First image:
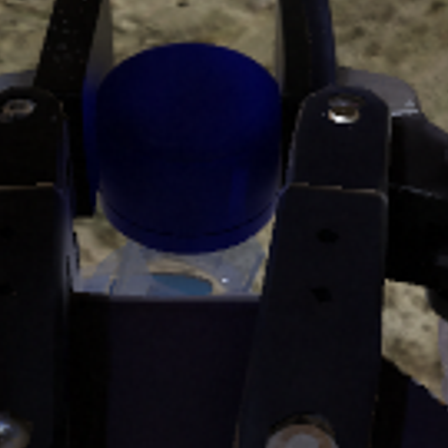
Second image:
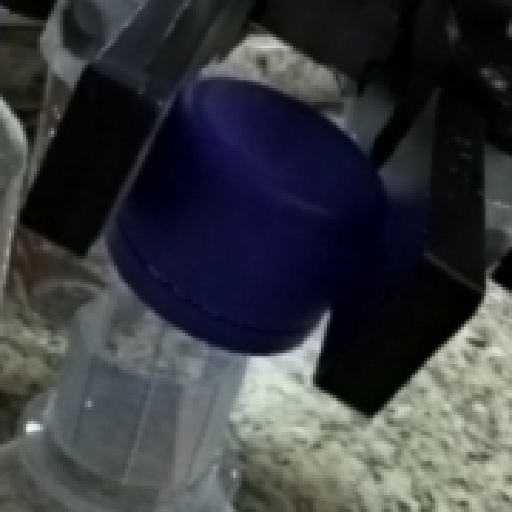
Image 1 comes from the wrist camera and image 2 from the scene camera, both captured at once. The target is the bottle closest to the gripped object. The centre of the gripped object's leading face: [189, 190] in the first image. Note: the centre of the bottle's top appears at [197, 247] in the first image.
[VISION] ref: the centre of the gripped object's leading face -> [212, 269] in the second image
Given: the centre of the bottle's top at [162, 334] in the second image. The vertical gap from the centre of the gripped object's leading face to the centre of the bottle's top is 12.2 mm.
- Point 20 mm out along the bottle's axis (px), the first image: [224, 171]
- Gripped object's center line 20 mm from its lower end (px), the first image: [189, 91]
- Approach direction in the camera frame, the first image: [-0.28, 0.65, 0.71]
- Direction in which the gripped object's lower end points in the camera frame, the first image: [-0.06, 0.76, 0.65]
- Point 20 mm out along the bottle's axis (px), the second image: [199, 199]
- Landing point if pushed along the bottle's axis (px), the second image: [188, 350]
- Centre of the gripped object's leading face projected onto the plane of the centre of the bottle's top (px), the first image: [174, 236]

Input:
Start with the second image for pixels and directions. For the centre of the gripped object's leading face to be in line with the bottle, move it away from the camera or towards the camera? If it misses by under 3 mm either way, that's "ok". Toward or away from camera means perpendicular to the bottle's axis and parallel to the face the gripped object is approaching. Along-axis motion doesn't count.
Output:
ok

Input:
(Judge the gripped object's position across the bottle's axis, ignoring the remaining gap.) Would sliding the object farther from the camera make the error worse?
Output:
No

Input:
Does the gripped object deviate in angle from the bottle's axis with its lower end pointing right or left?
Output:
Left

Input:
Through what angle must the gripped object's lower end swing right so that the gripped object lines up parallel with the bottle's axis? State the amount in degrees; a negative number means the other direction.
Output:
12

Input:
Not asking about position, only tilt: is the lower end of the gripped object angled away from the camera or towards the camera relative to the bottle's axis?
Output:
Away

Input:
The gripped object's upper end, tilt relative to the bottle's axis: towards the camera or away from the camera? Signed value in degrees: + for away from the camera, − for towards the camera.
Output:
-8

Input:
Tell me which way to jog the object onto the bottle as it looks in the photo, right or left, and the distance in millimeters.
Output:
Left, 3.9 millimeters

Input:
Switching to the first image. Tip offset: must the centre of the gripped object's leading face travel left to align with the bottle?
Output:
No
